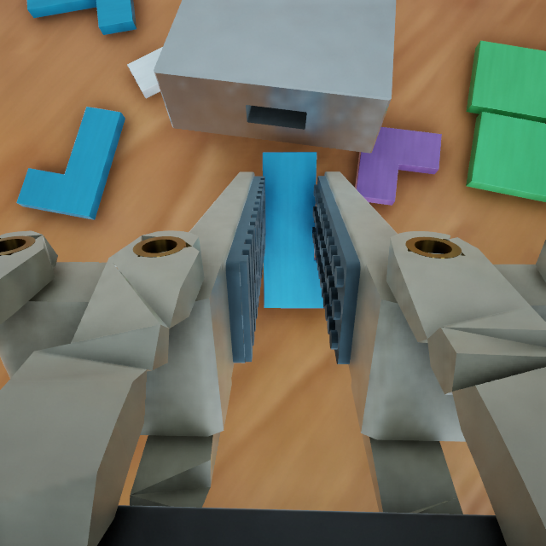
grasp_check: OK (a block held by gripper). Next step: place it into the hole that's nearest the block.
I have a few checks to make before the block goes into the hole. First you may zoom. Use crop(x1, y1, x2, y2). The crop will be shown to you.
crop(150, 50, 440, 340)
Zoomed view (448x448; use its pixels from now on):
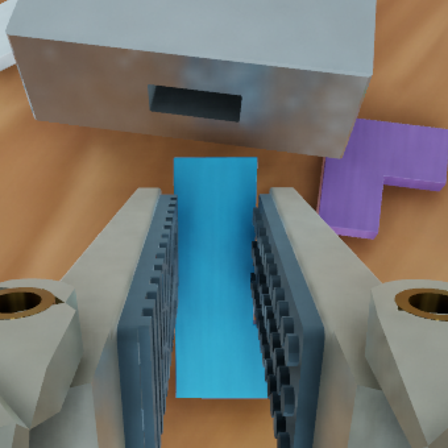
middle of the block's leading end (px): (215, 158)
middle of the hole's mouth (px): (194, 103)
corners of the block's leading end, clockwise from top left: (173, 157), (257, 156), (255, 158), (174, 159)
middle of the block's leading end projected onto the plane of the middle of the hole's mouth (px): (219, 132)

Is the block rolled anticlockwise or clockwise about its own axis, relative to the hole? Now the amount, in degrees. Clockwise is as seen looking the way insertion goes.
clockwise, 2 deg

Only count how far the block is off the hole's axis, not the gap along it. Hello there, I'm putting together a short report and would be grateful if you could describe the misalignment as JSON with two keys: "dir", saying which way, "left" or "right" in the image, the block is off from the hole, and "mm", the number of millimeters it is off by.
{"dir": "right", "mm": 5}

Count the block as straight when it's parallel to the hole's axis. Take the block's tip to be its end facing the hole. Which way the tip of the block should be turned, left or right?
It should be turned to the right.

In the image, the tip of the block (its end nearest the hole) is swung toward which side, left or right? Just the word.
left

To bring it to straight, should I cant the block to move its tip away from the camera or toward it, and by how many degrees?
Tip away from the camera, 36°

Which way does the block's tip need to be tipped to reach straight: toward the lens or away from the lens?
Away from the lens, by 36°.

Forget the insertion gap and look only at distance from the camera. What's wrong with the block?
Too far from the camera.

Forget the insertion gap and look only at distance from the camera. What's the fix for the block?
Move it toward the camera.
